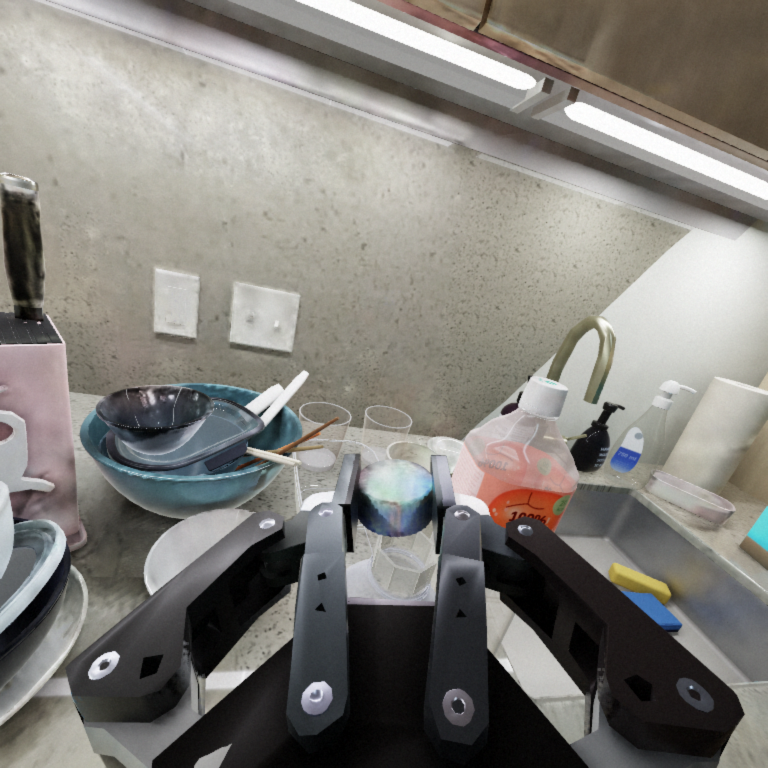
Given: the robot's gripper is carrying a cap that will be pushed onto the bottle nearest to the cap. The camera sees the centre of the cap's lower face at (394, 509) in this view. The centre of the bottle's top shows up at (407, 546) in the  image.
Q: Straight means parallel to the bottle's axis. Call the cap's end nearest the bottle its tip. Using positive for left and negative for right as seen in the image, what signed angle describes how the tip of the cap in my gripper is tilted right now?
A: -13°
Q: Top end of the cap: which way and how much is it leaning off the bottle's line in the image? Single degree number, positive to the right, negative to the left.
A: -13°
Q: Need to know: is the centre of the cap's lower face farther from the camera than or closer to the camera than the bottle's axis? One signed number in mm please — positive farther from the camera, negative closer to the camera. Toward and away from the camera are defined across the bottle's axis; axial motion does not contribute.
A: 1
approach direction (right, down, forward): [-0.23, 0.92, 0.33]
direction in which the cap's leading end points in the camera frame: [-0.01, 0.95, 0.32]
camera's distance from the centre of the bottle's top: 17.7 cm
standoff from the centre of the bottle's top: 15 mm
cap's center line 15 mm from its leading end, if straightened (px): (403, 481)
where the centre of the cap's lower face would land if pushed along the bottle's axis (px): (386, 537)
